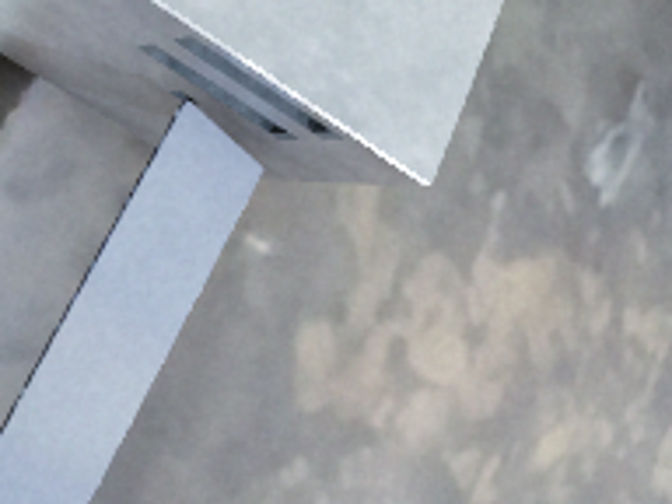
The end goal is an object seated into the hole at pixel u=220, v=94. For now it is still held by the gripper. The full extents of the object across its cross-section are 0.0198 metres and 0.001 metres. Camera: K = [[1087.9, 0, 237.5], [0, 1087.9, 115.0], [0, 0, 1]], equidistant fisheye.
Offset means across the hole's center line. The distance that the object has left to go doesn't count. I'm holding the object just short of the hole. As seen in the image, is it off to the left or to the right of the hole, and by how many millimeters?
To the right, 3.3 mm
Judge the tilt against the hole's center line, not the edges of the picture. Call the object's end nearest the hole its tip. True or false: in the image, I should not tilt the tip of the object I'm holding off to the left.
False
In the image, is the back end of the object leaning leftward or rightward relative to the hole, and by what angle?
Leftward, 3°
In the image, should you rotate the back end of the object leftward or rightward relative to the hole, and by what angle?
Rightward, 3°
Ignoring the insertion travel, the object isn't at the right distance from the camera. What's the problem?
It's too far from the camera.
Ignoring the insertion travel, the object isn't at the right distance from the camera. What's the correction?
Bring it closer to the camera.
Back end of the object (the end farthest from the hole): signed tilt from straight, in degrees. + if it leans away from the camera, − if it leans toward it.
-5°
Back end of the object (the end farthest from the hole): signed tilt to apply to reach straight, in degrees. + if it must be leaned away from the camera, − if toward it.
5°
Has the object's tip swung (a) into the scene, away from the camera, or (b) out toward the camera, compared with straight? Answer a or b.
a
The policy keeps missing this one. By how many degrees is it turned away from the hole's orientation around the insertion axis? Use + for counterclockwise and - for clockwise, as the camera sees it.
-12°
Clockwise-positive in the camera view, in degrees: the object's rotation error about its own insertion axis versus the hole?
12°
